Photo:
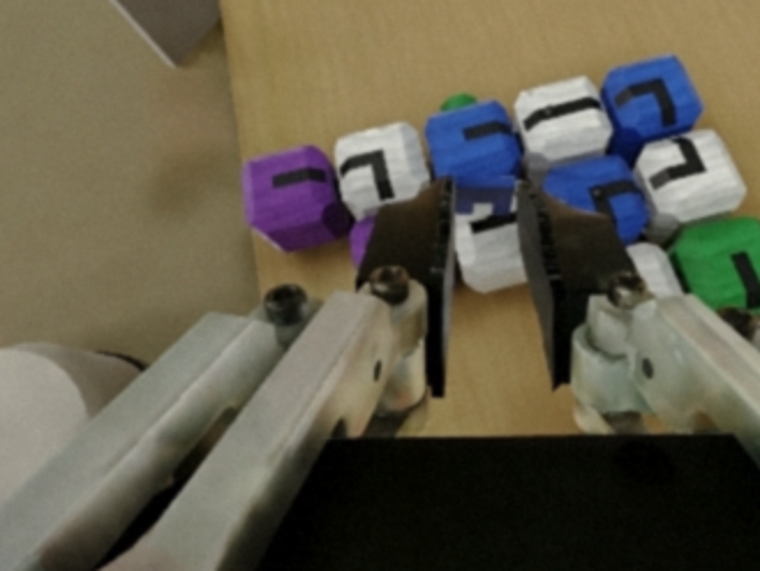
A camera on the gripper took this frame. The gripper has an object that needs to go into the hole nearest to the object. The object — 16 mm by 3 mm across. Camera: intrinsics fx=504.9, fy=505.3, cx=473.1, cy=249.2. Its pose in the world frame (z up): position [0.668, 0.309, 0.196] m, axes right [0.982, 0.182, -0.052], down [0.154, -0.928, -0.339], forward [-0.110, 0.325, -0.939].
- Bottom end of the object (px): [482, 213]
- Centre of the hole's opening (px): [497, 220]
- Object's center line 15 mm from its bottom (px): [484, 192]
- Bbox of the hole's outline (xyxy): [470, 208, 525, 231]
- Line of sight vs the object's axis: 21.4°
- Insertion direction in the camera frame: [0.05, 0.34, 0.94]
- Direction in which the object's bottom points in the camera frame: [-0.01, 0.30, 0.95]
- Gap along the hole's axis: 5.1 mm
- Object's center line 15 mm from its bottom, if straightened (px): [480, 190]

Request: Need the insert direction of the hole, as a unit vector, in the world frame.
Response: [0.00, 0.00, -1.00]

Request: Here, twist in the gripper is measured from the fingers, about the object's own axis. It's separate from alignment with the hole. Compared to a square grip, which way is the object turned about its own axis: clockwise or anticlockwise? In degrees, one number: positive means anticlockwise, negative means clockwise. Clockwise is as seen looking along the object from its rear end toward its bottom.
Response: -0.2

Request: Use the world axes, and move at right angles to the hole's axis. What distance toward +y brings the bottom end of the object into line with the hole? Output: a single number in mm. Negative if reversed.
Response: 0.6

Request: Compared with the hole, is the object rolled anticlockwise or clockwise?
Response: Clockwise

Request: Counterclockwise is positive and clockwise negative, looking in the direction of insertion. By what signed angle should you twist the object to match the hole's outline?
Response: +14.1°

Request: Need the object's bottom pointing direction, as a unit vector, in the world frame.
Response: [-0.07, 0.03, -1.00]

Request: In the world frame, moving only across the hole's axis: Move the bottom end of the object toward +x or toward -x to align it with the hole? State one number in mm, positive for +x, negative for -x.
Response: 4.5

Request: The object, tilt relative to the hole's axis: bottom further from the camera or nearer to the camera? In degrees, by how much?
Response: Further, 2.7°
